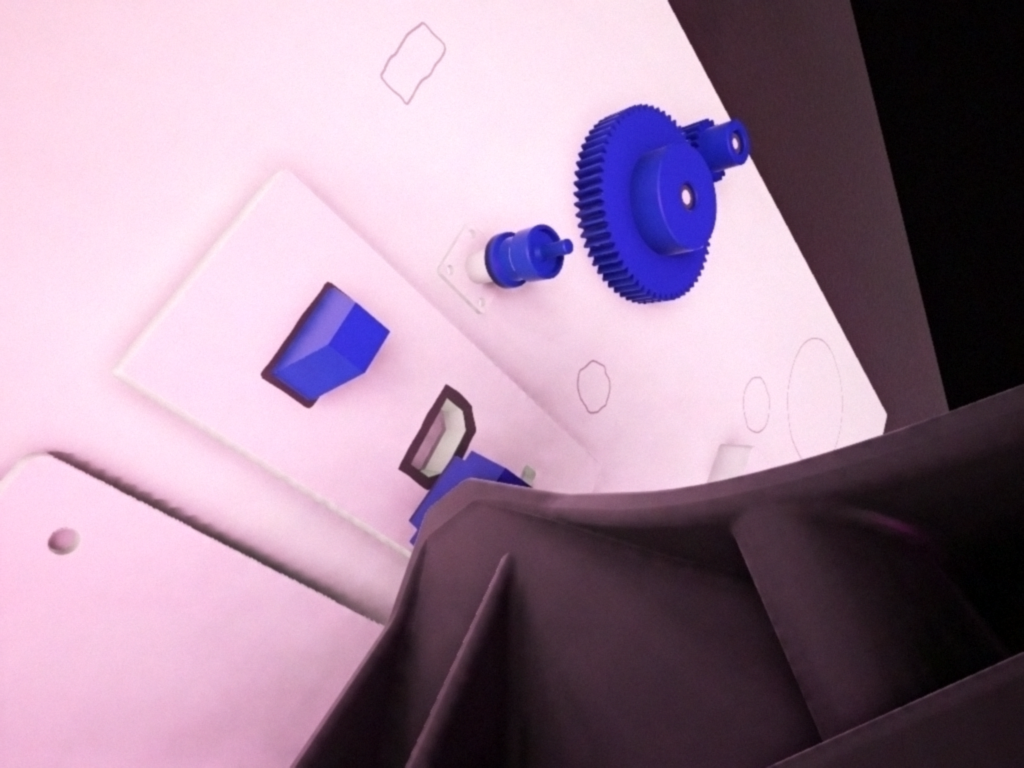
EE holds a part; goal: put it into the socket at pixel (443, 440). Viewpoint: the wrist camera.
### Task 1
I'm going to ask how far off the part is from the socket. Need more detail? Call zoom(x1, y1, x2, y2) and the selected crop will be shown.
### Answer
zoom(230, 330, 580, 680)
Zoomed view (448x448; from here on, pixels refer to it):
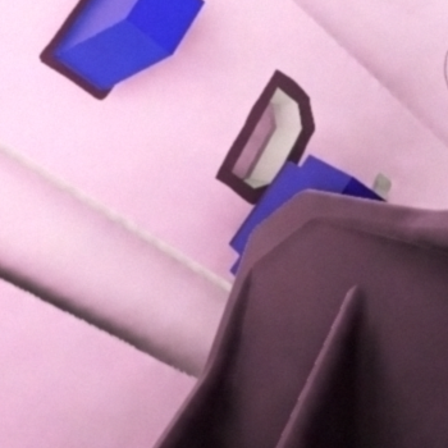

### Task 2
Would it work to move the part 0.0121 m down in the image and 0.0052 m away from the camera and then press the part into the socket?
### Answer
No. That move goes the wrong way. Tilt the part's back end 10 deg up in the image and 15 deg away from the camera, pivoting on its leading end. Move the part 0.0121 m up in the image and 0.0052 m away from the camera. Then push it straight in.
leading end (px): (275, 213)
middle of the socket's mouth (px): (273, 141)
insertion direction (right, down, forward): [-0.67, 0.02, 0.74]
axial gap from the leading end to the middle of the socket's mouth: 0.0106 m
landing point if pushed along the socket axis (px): (239, 206)
